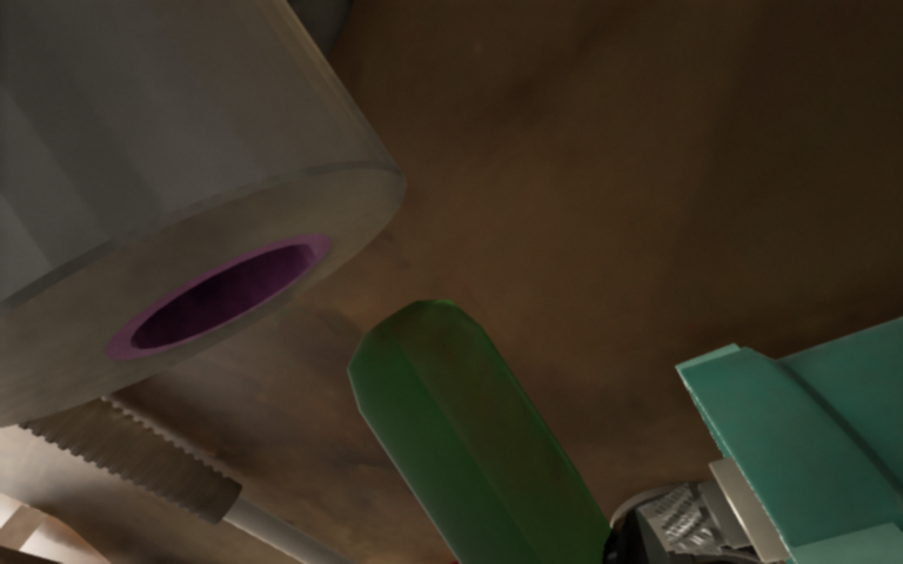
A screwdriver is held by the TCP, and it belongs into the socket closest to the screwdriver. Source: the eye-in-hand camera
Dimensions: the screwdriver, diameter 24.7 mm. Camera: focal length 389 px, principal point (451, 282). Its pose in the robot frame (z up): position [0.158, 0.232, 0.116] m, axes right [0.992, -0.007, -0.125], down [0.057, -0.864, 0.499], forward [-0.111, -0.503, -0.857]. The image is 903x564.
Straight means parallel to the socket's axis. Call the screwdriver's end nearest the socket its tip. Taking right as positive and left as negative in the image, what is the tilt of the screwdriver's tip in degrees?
2°

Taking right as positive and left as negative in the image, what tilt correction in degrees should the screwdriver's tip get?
-2°

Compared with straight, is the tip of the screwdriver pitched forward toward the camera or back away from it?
The tip is pitched back away from the camera.

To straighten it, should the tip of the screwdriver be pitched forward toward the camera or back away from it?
The tip should be pitched forward toward the camera.

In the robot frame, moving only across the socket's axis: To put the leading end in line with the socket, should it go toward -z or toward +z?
+z

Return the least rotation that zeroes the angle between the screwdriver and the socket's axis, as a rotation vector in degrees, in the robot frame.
[4, 3, -1]

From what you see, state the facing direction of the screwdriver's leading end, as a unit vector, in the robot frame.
[-0.60, 0.69, -0.41]

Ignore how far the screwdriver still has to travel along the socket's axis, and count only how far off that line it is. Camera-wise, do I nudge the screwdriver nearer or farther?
nearer

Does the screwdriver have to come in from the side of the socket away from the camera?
Yes

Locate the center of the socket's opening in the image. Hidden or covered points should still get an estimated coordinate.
(236, 295)

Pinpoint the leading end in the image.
(391, 318)

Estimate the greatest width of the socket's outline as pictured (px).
210 px

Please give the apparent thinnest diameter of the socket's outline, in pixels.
47 px

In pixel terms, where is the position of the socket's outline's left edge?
(142, 349)

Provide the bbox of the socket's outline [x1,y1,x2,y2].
[130, 243, 317, 349]

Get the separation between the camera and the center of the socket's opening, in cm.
6.2 cm

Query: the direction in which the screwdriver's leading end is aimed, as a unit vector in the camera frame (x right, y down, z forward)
[-0.55, -0.83, 0.07]

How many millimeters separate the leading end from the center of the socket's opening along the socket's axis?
15 mm

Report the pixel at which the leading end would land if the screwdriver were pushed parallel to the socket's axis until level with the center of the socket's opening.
(343, 247)

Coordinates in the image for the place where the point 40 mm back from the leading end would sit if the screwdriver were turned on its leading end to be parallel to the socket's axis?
(519, 507)
